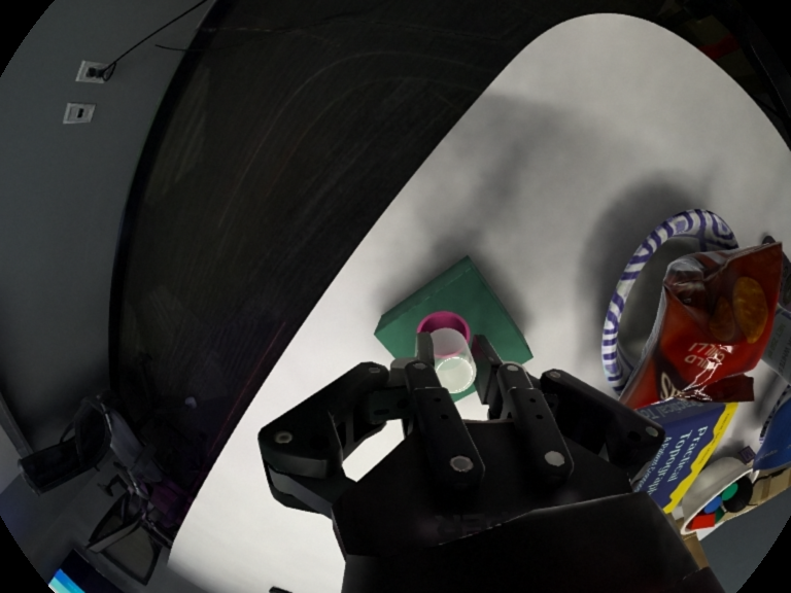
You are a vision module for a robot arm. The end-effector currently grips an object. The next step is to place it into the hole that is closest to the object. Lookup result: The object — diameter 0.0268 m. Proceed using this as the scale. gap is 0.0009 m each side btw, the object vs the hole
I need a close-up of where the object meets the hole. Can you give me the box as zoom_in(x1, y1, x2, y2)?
zoom_in(390, 280, 540, 430)
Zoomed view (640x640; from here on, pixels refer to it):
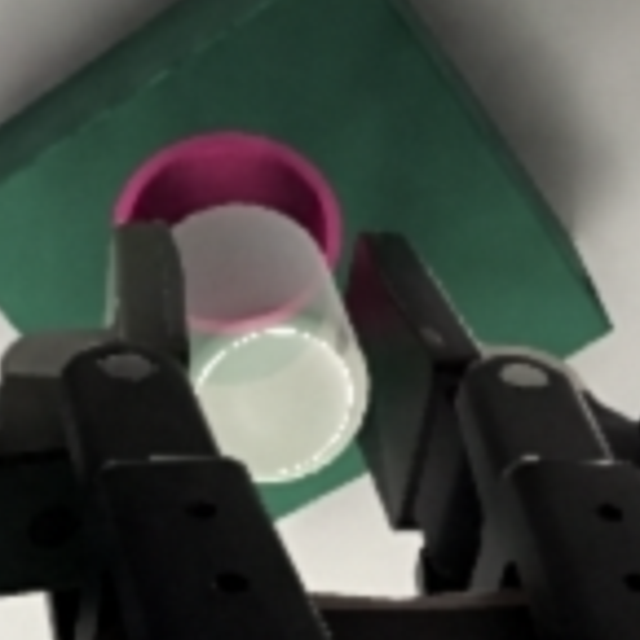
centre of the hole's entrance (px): [227, 237]
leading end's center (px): [234, 296]
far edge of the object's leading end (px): [235, 384]
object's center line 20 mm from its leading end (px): [255, 350]
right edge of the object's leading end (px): [329, 291]
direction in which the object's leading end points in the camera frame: [0.02, -0.18, 0.98]
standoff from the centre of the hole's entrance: 9.6 mm
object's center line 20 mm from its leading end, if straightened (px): [233, 377]
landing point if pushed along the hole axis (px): [234, 262]

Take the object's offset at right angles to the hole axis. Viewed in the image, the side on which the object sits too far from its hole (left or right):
Right

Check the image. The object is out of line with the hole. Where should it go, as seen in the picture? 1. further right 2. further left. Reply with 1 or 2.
2

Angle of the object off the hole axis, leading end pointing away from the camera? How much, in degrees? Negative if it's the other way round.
11

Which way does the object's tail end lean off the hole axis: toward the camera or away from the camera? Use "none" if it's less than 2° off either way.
toward

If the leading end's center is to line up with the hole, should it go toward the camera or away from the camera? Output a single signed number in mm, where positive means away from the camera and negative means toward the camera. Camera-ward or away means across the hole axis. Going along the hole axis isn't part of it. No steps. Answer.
-4.2

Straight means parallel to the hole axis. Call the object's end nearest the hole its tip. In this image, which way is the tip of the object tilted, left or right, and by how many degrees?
Left, 8 degrees
